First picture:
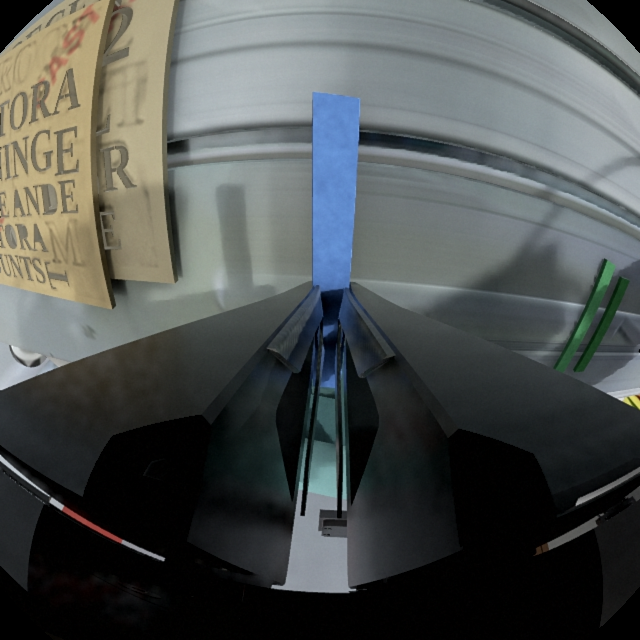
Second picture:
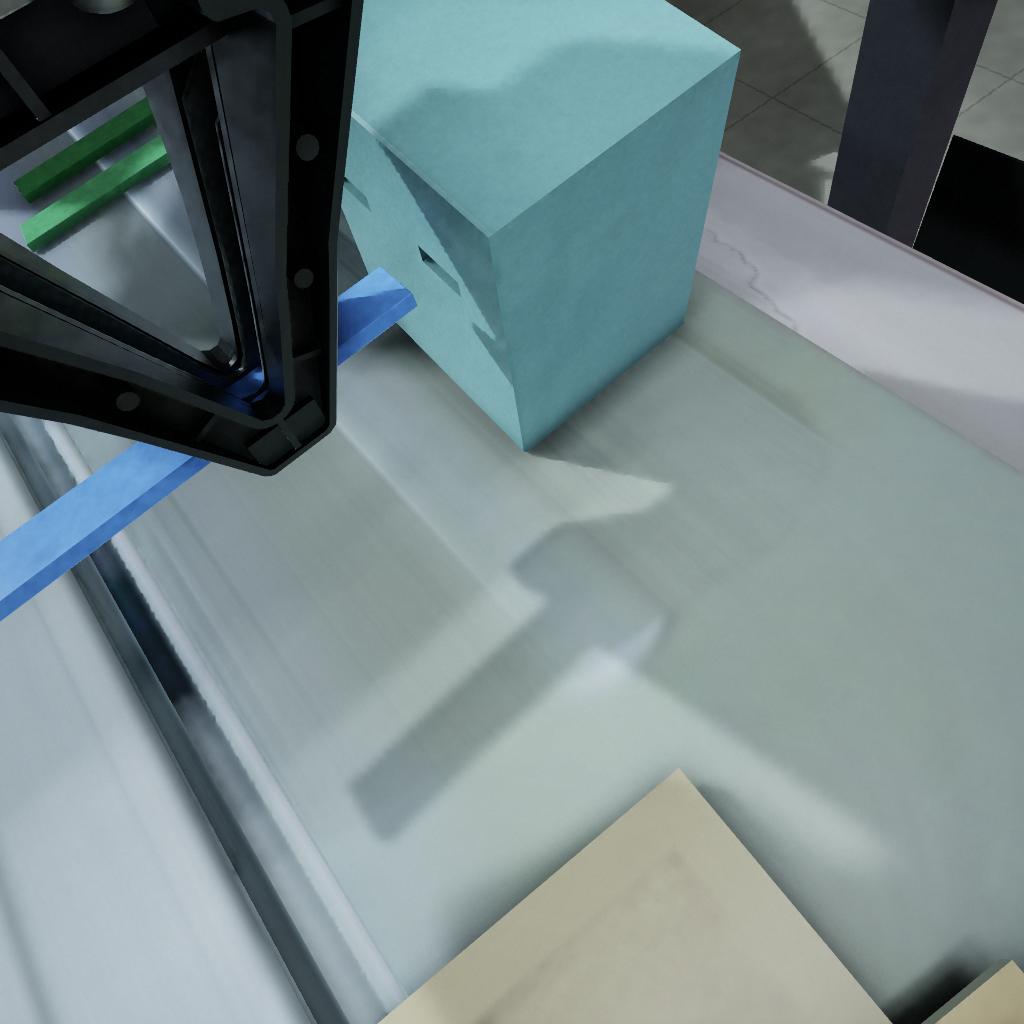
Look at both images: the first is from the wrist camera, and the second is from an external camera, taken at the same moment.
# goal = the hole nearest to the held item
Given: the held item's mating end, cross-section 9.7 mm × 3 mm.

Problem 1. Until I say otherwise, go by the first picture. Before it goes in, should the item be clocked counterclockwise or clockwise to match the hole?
clockwise
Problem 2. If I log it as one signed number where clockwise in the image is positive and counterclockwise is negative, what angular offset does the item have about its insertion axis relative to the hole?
-10.5°
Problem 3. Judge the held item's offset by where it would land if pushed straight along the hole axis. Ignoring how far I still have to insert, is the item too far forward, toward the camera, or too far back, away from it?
It's too far forward.
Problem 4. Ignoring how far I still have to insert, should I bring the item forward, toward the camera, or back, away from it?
I should bring it back.
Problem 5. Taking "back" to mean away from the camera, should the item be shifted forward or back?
back
